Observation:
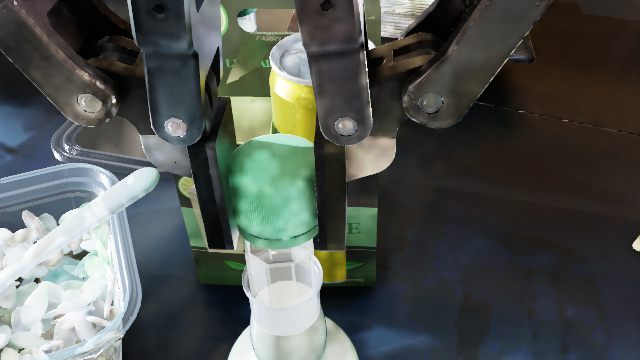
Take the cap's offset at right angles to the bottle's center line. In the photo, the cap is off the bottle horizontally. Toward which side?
The right side
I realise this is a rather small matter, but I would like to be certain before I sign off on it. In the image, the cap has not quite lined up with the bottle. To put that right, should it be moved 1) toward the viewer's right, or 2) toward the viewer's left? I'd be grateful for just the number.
2
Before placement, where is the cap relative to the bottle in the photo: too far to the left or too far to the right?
It's too far to the right.
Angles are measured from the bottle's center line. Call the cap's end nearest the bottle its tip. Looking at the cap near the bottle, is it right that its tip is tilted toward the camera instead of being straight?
Yes
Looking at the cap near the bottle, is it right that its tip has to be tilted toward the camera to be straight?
No
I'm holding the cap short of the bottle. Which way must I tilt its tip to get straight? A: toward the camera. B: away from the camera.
B
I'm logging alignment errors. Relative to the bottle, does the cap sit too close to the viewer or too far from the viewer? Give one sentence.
It sits too far from the viewer.
